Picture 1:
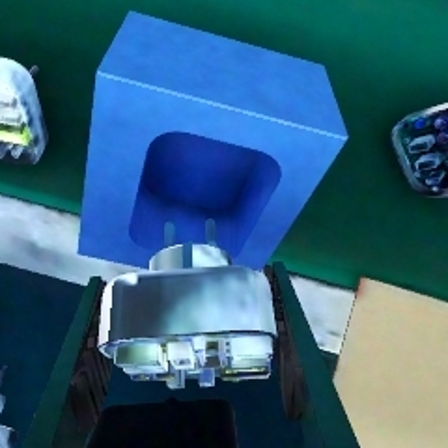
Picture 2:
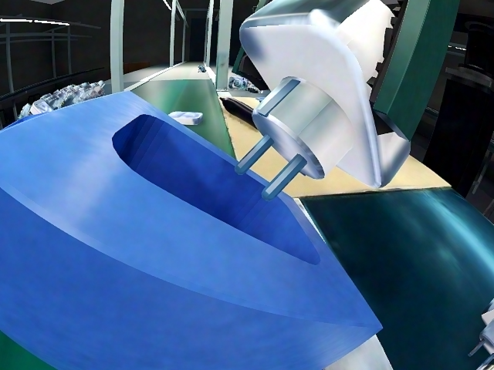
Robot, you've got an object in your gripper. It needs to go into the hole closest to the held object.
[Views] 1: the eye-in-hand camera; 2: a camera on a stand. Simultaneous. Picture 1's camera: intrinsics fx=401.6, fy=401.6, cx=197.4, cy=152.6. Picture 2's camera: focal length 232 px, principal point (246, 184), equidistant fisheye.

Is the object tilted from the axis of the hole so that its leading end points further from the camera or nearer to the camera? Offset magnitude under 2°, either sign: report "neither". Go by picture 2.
Nearer
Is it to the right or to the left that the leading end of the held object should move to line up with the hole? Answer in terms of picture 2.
Left
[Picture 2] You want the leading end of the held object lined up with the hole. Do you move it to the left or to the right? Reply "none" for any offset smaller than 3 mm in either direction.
Left
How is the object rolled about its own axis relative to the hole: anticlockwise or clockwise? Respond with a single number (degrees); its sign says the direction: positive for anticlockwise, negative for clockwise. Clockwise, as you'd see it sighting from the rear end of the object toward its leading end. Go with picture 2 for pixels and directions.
18.9
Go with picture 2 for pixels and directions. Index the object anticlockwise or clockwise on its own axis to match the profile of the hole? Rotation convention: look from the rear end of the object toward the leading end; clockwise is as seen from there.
Clockwise
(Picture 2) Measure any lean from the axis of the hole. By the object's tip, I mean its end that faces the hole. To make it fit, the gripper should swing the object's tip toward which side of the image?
Right
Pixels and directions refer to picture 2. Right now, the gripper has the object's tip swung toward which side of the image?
Left
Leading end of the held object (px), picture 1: (189, 221)
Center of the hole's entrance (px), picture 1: (198, 207)
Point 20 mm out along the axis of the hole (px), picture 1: (194, 242)
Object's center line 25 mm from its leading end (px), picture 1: (191, 273)
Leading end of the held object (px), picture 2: (249, 184)
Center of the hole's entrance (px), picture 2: (228, 183)
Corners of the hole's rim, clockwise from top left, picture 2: (94, 148), (147, 109), (281, 196), (331, 273)
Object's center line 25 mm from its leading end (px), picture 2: (295, 136)
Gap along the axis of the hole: 4.3 mm
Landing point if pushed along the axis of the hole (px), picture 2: (242, 193)
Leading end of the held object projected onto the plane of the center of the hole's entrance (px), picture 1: (190, 214)
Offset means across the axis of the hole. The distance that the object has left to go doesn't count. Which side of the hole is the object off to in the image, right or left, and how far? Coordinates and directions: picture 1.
Left, 3.3 mm
